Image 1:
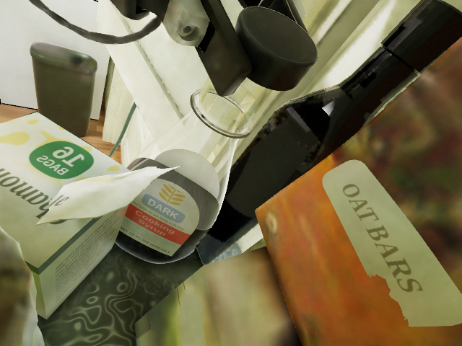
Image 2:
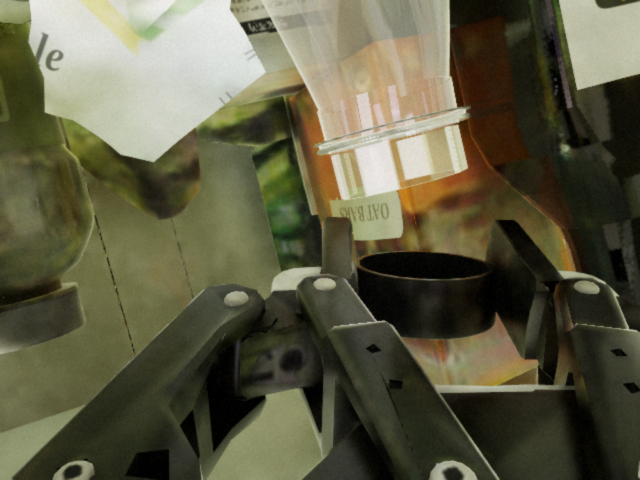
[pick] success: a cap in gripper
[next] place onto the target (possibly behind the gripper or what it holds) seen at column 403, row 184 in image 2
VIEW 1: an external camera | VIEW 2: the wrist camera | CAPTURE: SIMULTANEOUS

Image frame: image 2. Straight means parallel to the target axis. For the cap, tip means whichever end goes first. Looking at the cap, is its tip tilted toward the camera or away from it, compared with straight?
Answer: toward
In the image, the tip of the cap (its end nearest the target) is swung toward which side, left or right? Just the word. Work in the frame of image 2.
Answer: right
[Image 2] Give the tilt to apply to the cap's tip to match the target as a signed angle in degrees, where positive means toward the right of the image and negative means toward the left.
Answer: -14°
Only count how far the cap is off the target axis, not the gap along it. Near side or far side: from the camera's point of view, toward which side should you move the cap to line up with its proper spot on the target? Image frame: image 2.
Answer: Near side
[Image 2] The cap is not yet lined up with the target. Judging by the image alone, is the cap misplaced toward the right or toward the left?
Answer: Toward the right
